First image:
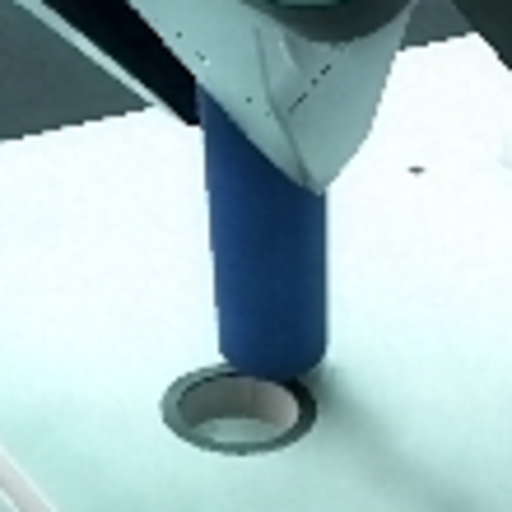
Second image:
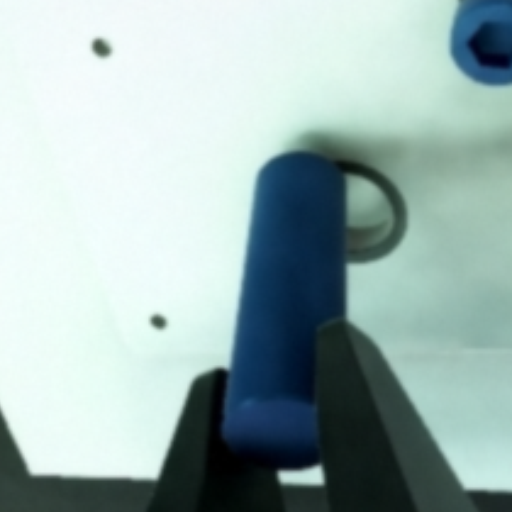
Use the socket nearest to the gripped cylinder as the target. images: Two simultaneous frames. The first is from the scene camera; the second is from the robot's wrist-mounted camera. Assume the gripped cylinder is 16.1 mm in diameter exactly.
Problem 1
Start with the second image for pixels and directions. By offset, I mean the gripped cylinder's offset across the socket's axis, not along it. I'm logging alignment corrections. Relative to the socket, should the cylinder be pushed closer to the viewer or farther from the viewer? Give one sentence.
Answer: It should be pushed farther from the viewer.
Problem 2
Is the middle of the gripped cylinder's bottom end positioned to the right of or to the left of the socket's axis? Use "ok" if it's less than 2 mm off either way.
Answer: left
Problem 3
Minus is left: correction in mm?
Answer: 9.4 mm
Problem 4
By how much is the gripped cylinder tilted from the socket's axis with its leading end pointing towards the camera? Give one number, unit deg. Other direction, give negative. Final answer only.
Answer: 5
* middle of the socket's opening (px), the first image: (239, 407)
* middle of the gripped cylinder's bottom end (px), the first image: (273, 342)
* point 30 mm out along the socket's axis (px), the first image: (243, 218)
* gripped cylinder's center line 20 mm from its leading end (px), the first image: (269, 238)
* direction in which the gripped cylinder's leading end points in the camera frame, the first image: [-0.04, 0.59, 0.81]
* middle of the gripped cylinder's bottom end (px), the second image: (301, 185)
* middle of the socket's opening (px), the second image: (346, 214)
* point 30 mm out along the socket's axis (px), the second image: (310, 324)
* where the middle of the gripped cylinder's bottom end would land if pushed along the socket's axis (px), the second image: (307, 172)
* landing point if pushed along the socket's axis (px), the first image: (272, 369)
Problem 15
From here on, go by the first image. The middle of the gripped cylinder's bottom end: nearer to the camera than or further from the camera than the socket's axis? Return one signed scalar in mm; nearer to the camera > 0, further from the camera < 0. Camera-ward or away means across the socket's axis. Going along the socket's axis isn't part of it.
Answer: -9.9
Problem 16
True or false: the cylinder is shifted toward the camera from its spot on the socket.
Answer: False
